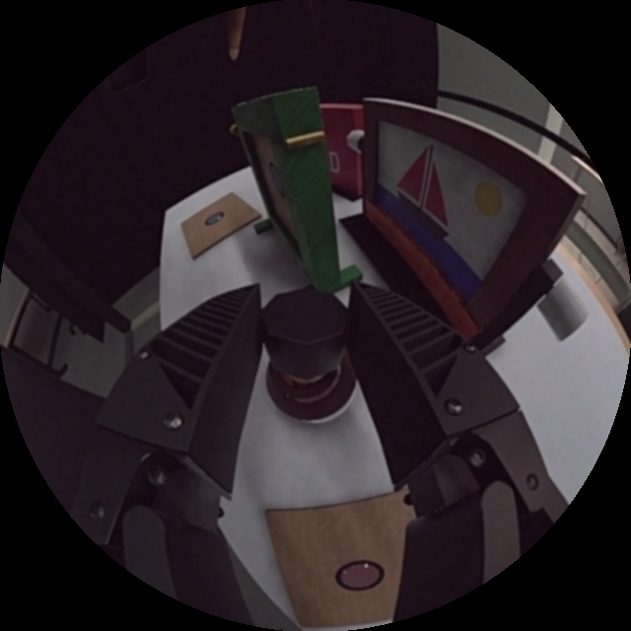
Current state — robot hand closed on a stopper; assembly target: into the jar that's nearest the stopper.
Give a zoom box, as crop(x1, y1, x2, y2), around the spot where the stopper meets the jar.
crop(240, 290, 380, 430)
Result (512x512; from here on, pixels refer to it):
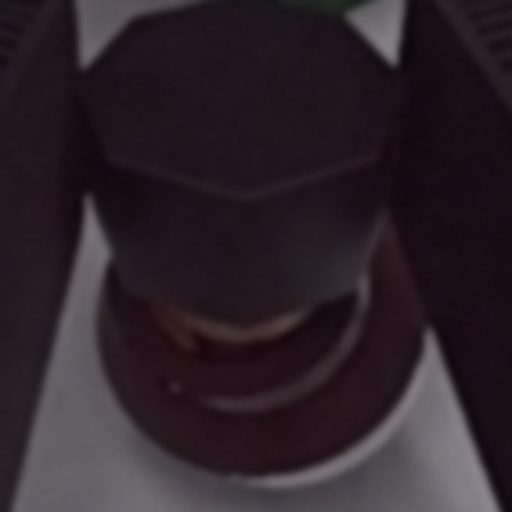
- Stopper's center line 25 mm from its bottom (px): (240, 110)
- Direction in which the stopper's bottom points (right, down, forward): [-0.03, 0.80, 0.60]
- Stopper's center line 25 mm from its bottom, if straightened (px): (188, 195)
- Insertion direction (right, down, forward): [0.15, 0.50, 0.85]
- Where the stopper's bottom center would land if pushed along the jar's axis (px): (251, 293)

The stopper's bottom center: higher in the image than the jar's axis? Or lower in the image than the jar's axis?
Lower

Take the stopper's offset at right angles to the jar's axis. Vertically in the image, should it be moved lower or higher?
Higher

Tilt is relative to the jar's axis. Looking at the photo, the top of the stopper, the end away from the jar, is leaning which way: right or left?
right
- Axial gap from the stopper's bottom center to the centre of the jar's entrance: 7.5 mm
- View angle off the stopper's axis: 39.8°
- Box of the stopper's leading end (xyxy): [155, 216, 325, 346]
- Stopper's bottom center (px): (240, 276)

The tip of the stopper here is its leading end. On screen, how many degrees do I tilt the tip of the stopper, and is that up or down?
22.6°, up
